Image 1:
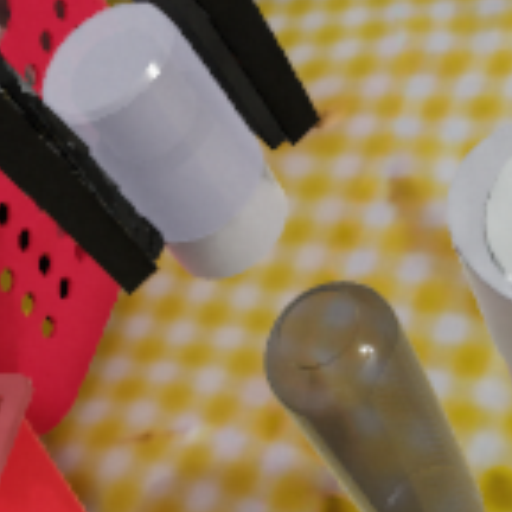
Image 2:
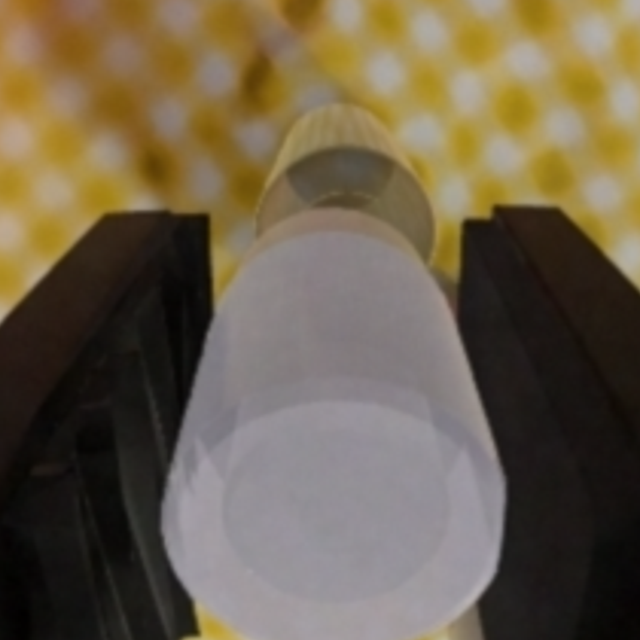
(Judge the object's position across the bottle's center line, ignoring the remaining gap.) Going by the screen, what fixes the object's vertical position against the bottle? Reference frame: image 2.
Bring it lower

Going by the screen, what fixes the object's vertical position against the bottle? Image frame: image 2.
Bring it lower

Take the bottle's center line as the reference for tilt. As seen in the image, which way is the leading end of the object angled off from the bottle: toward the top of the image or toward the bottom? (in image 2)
top

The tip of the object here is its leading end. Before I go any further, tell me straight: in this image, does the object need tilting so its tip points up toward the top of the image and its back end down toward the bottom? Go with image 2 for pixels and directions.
No

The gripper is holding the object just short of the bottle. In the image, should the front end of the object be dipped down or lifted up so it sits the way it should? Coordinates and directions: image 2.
down

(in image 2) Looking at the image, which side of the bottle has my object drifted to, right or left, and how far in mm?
Left, 2.5 mm

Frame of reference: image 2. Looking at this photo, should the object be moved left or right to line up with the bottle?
It should be moved right.
